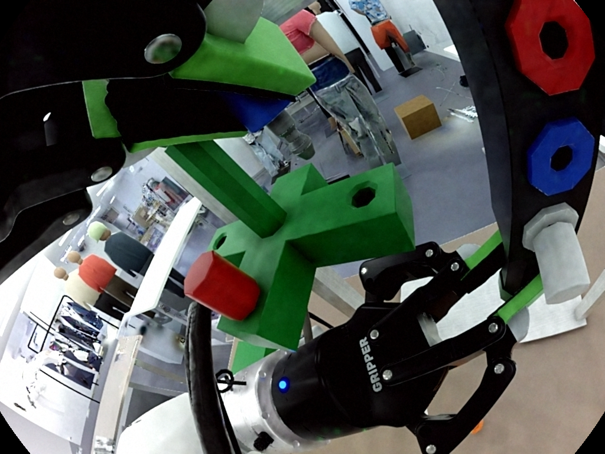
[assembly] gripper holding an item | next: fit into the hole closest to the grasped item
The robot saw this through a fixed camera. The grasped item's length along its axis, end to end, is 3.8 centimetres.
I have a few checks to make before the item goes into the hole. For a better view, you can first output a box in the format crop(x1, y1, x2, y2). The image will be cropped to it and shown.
crop(210, 60, 400, 250)
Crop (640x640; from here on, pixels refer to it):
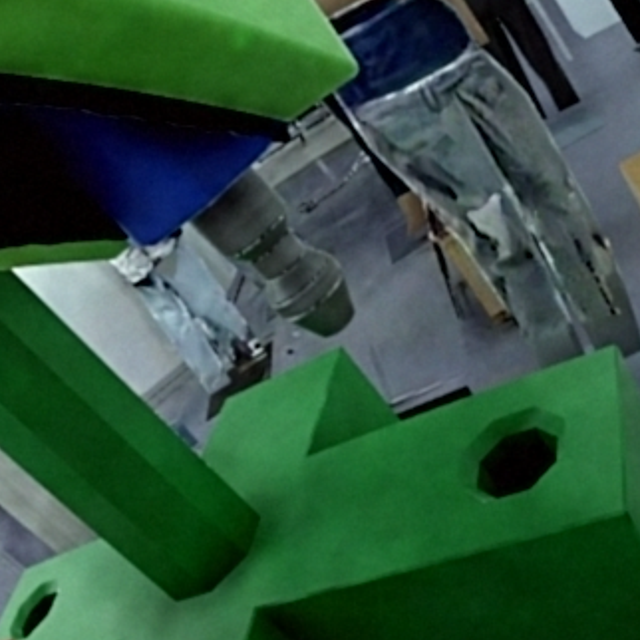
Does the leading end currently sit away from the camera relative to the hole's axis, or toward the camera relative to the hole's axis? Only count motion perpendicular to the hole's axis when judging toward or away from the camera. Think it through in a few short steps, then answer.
Leading end at (339, 325), hole at (510, 452)
Gap along the axis ≈ 20.8 mm
Pushed straight in, it lands at (455, 474)
Its miss has a component of 13.8 px away from the camera
Scale that way ≈ 5.82 px/mm
Offset = 13.8 / 5.82 = 2.4 mm
Answer: away
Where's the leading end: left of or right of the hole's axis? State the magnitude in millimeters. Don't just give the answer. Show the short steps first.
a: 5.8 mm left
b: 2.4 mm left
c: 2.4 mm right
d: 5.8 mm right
Leading end at (339, 325), hole at (510, 452)
Gap along the axis ≈ 20.8 mm
Pushed straight in, it lands at (455, 474)
Its miss has a component of 57.3 px left
Scale that way ≈ 9.81 px/mm
Offset = 57.3 / 9.81 = 5.8 mm
Answer: a
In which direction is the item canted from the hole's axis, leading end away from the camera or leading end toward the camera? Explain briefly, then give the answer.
Leading end at (339, 325)
20 mm back along its center line: (189, 159)
If it were straight, that would be at (197, 154)
The difference has a component of 1.2 px away from the camera
At about 1.53 px/mm, that's 1.2 / 1.53 = 0.8 mm
Its top leans asin(0.8 / 20) = 2° that way, so its leading end points toward the camera
Answer: toward
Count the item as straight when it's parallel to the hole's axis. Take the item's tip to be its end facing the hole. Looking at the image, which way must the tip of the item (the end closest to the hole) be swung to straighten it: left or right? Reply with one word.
left
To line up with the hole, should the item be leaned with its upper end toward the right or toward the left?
Its upper end should be leaned toward the right.
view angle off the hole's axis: 54°
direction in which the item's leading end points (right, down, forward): [0.63, 0.59, 0.51]
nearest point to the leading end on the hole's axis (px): (399, 294)
